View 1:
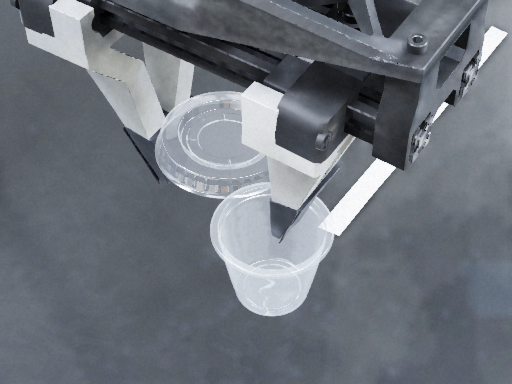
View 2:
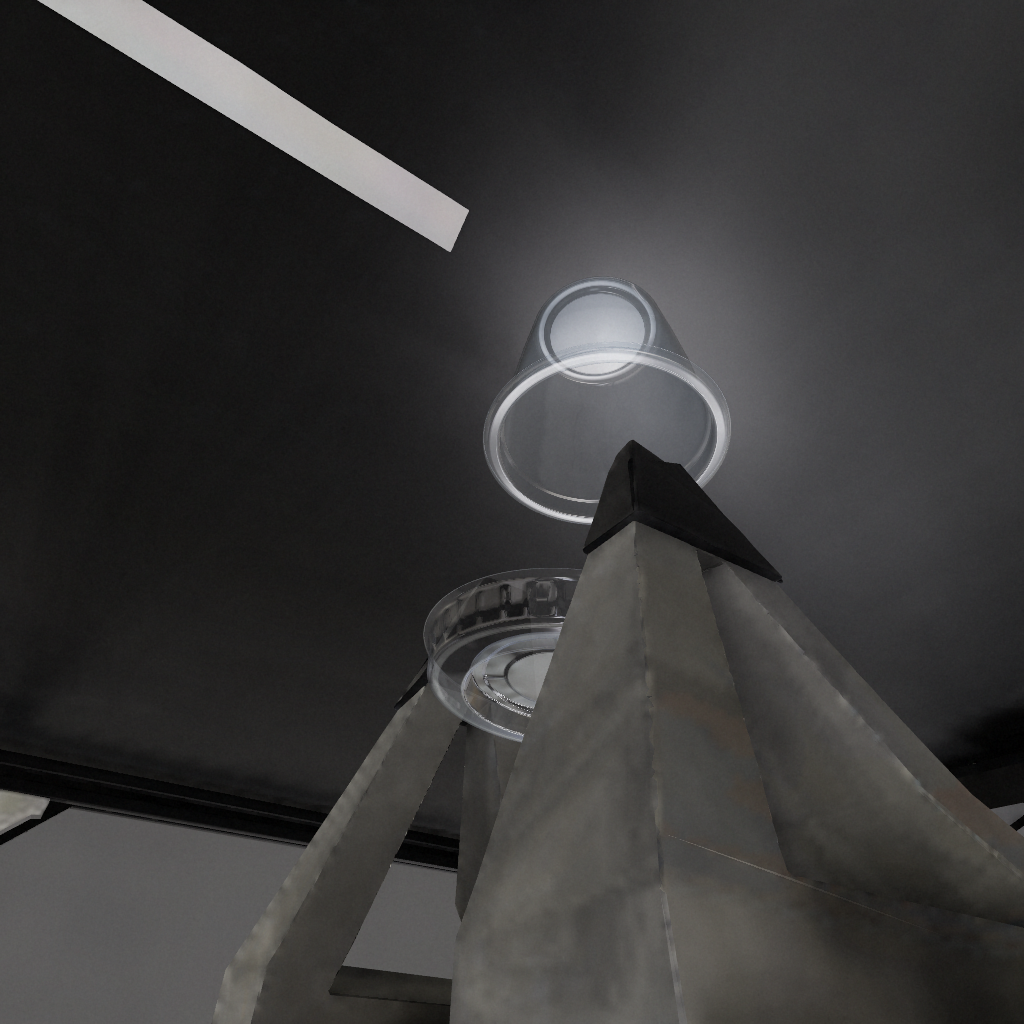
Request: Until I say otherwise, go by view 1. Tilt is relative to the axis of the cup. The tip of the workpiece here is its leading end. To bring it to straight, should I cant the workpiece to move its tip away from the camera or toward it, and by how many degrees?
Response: Tip away from the camera, 3°
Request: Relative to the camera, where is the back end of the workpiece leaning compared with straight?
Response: Away from the camera
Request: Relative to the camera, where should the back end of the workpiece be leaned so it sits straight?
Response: Toward the camera
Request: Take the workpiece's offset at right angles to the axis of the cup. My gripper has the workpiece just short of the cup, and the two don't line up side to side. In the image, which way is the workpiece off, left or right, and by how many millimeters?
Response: Left, 15.3 mm
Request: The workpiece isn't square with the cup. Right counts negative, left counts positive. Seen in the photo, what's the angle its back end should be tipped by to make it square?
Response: 2°
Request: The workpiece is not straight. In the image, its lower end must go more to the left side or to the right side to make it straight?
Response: right
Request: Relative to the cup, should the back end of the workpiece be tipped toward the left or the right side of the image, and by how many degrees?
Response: Toward the left side, 2 degrees
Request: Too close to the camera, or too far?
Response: Too far.
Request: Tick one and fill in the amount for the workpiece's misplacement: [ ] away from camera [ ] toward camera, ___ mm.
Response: Away from camera, 7.0 mm
